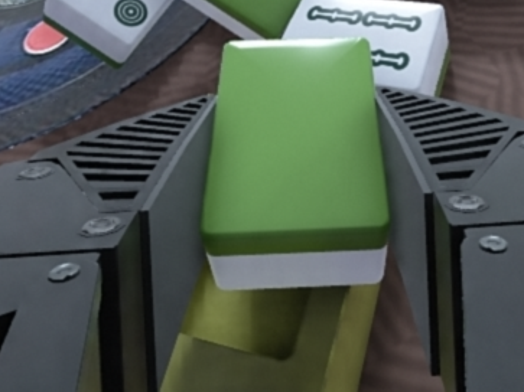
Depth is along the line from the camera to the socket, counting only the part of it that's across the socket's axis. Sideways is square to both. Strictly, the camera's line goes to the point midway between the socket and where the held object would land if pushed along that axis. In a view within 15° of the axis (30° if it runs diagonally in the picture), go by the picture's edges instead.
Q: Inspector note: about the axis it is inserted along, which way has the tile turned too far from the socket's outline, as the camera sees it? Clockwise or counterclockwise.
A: counterclockwise
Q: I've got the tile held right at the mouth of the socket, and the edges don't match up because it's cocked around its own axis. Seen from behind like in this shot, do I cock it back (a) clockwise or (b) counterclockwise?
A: a
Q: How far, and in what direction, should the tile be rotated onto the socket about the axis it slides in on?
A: 18 degrees clockwise
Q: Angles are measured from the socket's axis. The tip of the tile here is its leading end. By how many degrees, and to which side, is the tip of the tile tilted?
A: 11° to the left
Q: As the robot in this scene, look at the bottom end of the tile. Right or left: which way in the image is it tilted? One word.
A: left
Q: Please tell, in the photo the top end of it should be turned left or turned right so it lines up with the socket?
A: left
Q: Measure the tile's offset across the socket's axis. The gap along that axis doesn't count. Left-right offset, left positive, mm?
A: -14.7 mm
